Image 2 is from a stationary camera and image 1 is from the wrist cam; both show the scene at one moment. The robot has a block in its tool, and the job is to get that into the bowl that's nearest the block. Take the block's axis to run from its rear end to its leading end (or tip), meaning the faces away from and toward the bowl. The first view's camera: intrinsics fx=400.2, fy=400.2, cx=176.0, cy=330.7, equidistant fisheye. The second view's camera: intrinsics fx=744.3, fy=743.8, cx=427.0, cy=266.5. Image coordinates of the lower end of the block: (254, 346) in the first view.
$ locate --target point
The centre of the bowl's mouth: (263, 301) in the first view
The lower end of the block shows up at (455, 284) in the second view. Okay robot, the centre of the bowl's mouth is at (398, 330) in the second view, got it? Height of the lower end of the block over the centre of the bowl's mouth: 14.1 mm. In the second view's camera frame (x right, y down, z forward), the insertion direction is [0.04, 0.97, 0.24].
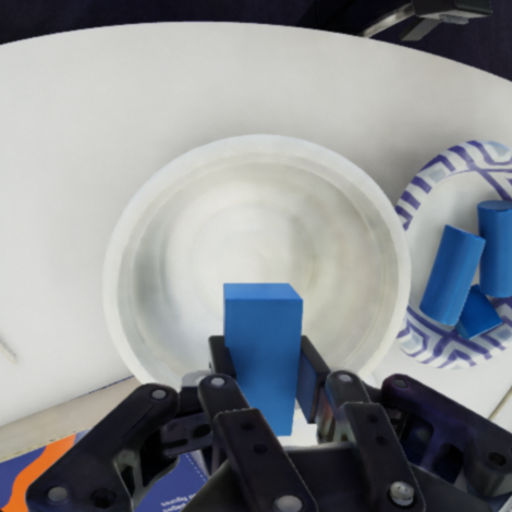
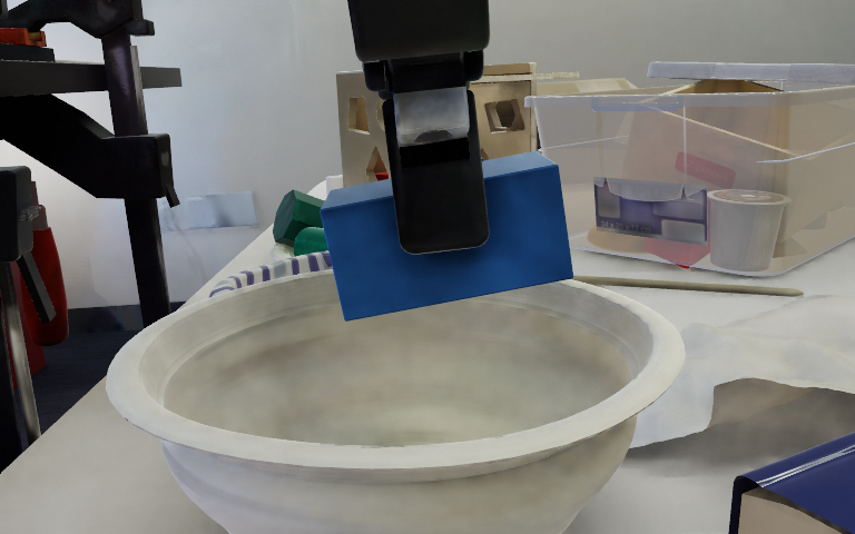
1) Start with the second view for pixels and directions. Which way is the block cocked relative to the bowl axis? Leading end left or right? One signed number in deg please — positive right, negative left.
+8.2
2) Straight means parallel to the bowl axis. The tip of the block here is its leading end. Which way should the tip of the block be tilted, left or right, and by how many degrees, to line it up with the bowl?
Left, 8.2 degrees
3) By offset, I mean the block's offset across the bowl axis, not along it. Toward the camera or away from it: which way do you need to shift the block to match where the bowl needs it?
Away
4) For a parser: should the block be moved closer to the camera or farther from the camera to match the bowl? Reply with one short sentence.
It should be moved farther from the camera.
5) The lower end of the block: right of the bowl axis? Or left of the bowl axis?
right
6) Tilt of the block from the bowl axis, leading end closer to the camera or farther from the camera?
farther
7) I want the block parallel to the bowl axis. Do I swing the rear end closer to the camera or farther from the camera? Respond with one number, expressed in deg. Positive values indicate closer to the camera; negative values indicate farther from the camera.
-1.6
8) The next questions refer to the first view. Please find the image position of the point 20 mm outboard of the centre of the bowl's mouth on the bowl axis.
(269, 319)
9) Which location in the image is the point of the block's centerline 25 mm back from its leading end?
(260, 368)
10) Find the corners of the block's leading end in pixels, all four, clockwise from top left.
(223, 282), (289, 282), (281, 403), (222, 403)
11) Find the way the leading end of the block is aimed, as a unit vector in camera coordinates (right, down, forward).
[0.09, -0.32, 0.94]
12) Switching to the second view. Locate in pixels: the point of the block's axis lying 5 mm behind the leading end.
(451, 267)
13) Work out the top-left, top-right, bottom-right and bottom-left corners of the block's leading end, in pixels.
(351, 288), (551, 250), (574, 279), (344, 322)
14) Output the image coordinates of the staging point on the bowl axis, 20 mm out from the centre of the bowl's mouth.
(394, 262)
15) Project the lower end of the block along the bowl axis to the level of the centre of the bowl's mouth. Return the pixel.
(456, 333)
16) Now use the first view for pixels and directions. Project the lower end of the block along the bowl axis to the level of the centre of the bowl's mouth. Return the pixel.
(251, 332)
